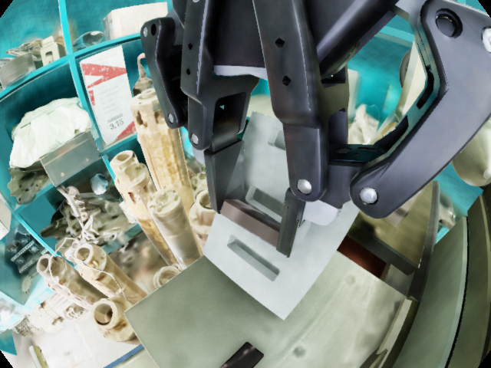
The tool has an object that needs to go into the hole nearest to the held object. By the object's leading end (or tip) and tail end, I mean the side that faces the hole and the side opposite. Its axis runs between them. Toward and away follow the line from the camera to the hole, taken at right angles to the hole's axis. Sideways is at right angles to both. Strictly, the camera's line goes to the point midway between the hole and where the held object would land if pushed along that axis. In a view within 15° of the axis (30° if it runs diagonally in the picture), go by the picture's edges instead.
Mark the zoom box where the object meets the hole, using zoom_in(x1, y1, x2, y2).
zoom_in(210, 160, 340, 290)
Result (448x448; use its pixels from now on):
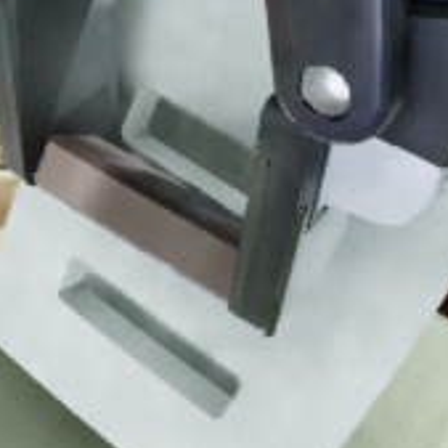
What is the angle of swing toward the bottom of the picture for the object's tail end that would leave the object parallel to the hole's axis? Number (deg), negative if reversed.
6.0
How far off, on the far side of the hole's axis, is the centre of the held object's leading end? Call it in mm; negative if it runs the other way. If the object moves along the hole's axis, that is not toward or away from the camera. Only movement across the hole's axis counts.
7.5
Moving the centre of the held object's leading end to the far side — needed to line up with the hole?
no
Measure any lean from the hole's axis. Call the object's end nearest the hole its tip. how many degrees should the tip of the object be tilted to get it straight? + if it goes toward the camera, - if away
+8.1°
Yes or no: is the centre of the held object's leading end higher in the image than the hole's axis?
no
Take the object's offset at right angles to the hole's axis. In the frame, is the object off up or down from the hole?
down
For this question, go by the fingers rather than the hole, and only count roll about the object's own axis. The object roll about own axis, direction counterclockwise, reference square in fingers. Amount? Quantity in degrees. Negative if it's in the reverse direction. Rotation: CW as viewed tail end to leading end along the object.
1.0
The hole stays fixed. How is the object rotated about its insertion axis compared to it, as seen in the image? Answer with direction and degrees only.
counterclockwise 3.9 degrees
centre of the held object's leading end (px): (175, 209)
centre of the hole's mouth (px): (223, 168)
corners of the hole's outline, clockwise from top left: (140, 82), (345, 204), (313, 262), (118, 137)
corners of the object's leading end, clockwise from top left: (94, 133), (291, 240), (265, 292), (74, 180)
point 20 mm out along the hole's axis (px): (157, 190)
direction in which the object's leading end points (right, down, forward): [0.49, 0.10, 0.86]
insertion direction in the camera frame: [0.57, -0.05, 0.82]
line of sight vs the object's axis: 25.4 degrees
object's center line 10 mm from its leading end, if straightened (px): (140, 222)
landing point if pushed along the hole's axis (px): (193, 202)
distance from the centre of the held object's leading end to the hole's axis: 8.2 mm
